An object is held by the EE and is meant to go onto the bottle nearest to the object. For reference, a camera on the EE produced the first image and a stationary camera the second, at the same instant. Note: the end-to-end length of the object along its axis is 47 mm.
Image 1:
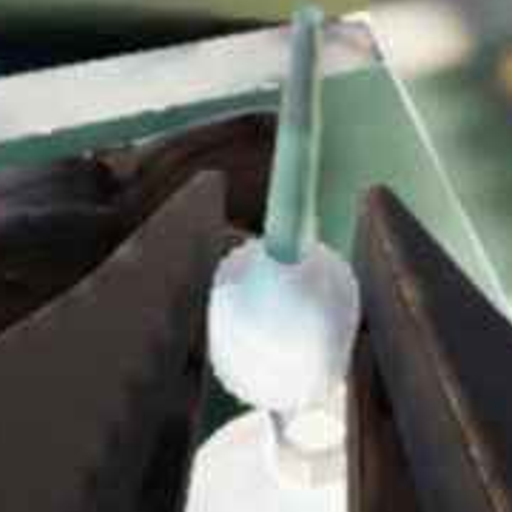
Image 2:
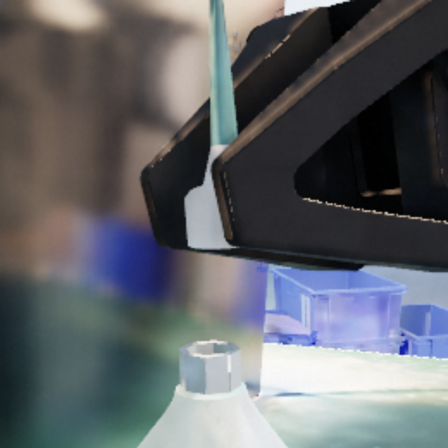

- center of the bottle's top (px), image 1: x=316, y=415
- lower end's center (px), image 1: x=281, y=344
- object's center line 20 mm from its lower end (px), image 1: x=290, y=232
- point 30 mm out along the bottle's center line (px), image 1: x=319, y=277
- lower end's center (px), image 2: x=230, y=245
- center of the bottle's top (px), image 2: x=209, y=348
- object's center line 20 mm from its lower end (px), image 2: x=224, y=137
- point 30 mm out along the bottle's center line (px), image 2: x=205, y=196
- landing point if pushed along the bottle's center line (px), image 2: x=233, y=349
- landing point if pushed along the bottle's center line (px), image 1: x=283, y=432

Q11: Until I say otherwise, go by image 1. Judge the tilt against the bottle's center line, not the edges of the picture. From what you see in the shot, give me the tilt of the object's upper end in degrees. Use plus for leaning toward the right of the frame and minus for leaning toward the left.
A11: 3.5°

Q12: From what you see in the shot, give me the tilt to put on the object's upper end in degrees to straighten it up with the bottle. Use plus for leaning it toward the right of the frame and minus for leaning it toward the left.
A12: -3.5°

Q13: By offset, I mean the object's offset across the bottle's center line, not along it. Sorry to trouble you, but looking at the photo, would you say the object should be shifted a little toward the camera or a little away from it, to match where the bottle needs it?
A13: away

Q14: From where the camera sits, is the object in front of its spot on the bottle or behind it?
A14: in front

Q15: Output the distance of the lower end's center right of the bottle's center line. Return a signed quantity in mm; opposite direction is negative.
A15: -4

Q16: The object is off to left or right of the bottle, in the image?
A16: Left
